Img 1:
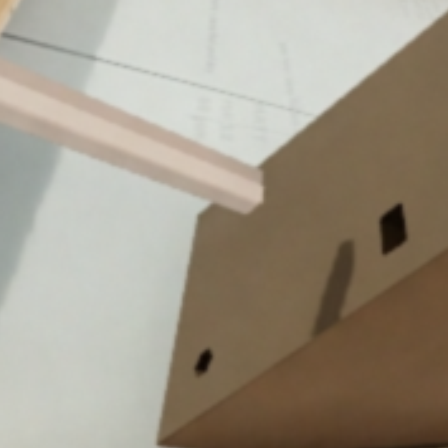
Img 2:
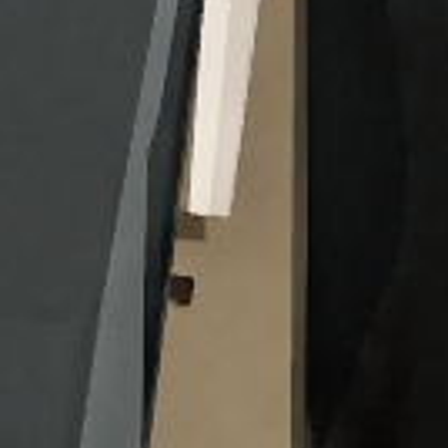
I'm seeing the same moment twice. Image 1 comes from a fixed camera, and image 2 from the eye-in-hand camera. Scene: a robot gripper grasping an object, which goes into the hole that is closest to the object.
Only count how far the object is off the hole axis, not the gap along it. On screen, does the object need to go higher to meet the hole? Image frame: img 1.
Yes

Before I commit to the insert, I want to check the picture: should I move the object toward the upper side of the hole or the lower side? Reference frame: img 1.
Move it toward the upper side in the picture.

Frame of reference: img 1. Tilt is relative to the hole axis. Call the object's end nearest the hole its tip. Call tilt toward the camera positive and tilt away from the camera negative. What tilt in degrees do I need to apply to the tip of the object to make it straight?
-2°

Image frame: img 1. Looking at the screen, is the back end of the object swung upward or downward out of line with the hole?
downward

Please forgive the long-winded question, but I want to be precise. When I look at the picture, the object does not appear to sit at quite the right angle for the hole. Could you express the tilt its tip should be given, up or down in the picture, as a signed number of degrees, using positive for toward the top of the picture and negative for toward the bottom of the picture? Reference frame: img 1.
-3°

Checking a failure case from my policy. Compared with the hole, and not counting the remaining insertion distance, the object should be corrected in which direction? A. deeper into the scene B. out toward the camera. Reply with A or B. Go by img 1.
B
